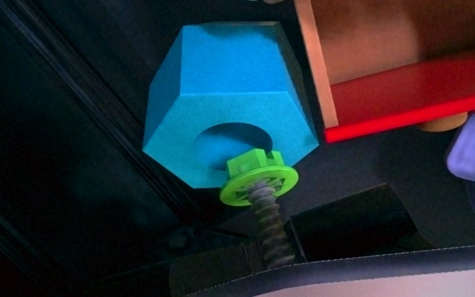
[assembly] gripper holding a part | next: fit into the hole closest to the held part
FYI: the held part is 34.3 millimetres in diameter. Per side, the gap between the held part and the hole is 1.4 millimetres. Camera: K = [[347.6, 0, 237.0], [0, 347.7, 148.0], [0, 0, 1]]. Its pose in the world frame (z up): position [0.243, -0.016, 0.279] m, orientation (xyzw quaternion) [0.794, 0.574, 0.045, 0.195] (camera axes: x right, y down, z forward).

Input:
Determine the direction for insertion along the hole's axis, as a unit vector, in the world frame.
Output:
[-0.57, 0.00, -0.82]

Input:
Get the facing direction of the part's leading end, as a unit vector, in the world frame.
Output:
[-0.69, -0.12, -0.71]

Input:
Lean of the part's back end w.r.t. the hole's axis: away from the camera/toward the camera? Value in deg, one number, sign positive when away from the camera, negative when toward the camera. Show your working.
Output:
Leading end at [251, 163]
30 mm back along its center line: [271, 228]
If it were straight, that would be at [258, 227]
The difference has a component of 3.8 px away from the camera
At about 1.03 px/mm, that's 3.8 / 1.03 = 3.7 mm
Its back end leans asin(3.7 / 30) = 7° that way, so its leading end points toward the camera
Answer: 7

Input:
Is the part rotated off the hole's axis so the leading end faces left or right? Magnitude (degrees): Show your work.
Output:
Leading end at [251, 163]
30 mm back along its center line: [271, 228]
If it were straight, that would be at [258, 227]
The difference has a component of 12.7 px right
At about 2.54 px/mm, that's 12.7 / 2.54 = 5.0 mm
Its back end leans asin(5.0 / 30) = 10° that way, so its leading end points left
Answer: 10° left

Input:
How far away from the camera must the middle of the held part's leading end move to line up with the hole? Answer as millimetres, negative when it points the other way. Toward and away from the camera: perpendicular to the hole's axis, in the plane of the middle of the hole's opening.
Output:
1.3

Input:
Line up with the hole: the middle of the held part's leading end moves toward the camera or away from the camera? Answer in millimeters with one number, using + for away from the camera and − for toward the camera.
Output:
1.3

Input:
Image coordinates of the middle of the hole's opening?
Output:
[232, 148]

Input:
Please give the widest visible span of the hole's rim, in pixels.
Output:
81

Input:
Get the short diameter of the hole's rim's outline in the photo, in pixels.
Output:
48

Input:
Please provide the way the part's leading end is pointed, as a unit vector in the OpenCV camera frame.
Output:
[-0.24, -0.84, 0.48]

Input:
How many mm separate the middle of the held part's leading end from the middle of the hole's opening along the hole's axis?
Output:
9.7 mm

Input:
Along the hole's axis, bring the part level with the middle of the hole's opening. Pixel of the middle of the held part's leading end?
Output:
[249, 145]
